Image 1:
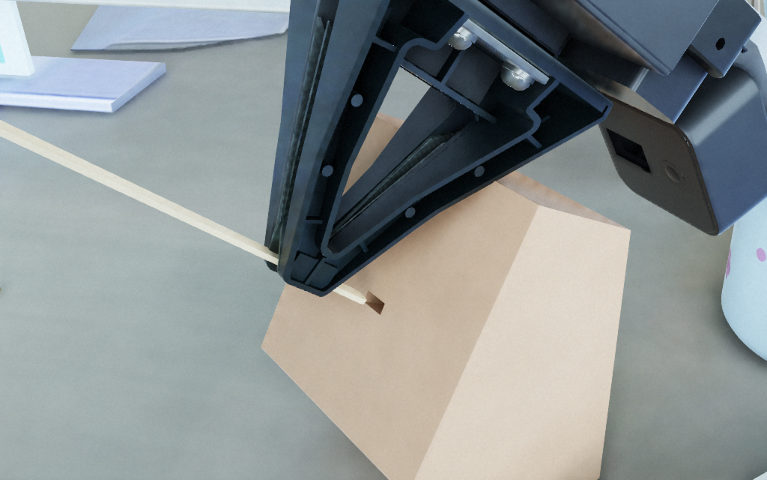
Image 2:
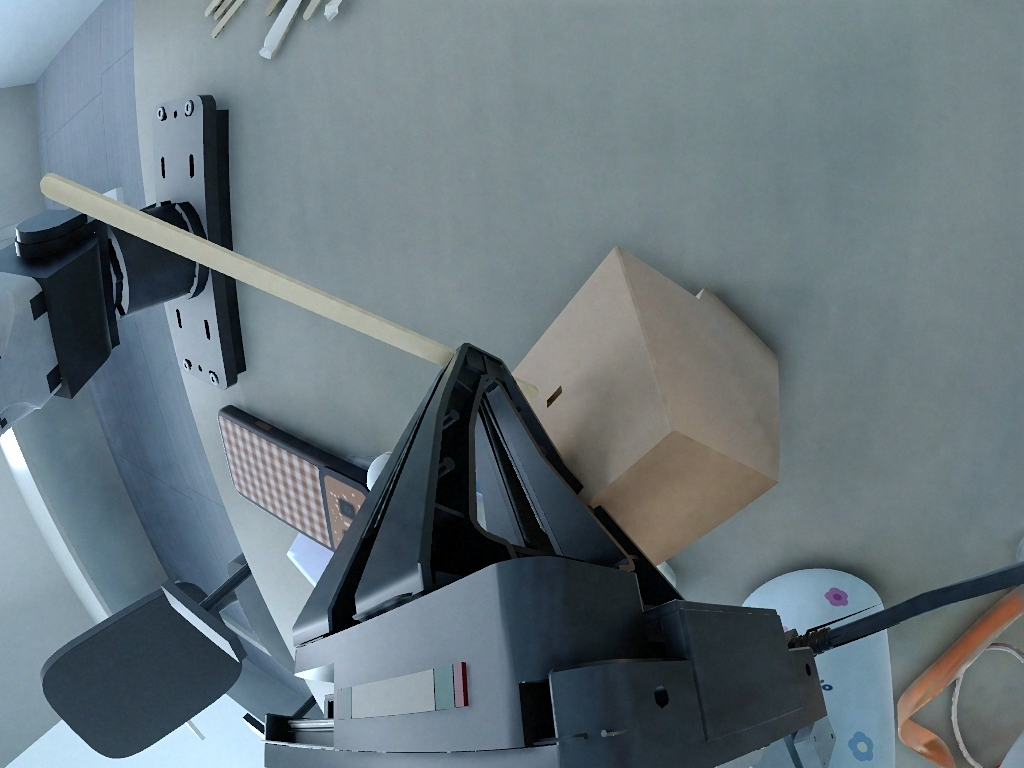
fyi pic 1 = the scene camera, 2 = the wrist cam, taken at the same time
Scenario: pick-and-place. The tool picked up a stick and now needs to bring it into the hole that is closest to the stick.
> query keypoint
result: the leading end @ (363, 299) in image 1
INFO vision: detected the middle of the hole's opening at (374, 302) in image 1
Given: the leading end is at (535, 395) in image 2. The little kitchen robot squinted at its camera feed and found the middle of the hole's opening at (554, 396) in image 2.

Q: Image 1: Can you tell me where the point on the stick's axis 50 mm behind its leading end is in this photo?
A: (203, 223)
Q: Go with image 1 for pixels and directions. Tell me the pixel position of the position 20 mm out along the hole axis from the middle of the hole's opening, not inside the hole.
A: (315, 295)
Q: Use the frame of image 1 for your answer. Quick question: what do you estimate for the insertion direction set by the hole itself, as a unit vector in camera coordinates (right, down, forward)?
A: [0.72, 0.14, 0.68]
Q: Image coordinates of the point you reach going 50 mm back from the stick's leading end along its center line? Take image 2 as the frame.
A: (385, 330)
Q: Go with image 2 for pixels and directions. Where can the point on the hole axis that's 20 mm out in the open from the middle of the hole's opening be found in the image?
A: (495, 369)
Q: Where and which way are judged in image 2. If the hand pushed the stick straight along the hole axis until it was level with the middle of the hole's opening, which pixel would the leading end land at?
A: (551, 403)
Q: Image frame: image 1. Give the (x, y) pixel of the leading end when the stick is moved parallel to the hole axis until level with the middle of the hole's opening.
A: (379, 301)
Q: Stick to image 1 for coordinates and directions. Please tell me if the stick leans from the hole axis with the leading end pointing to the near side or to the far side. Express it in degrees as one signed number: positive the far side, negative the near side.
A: -3
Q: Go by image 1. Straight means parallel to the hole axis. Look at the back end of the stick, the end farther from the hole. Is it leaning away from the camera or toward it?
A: Away
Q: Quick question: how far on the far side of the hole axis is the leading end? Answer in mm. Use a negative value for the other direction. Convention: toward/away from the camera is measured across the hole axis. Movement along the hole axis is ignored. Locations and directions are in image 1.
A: -2.0
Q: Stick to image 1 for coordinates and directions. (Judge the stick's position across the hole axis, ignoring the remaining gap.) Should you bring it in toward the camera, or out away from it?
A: Out away from it
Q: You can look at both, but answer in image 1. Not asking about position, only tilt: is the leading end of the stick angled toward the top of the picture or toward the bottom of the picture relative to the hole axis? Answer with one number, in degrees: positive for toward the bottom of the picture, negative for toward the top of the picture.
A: 14
